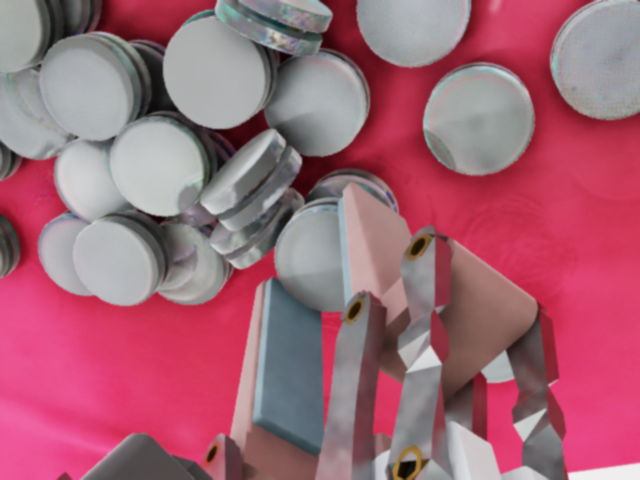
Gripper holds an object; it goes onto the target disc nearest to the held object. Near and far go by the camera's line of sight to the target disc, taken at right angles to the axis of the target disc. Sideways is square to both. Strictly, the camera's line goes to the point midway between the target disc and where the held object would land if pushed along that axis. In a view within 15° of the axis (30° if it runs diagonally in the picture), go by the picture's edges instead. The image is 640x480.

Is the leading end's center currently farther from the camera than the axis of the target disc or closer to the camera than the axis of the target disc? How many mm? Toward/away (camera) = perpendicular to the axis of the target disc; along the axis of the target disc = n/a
0 mm
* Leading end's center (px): (335, 247)
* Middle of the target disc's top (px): (345, 226)
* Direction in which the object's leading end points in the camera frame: [0.18, -0.35, 0.92]
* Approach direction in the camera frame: [0.22, -0.39, 0.90]
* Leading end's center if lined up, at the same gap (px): (335, 248)
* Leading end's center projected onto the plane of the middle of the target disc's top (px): (345, 225)
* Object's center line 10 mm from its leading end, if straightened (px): (328, 260)
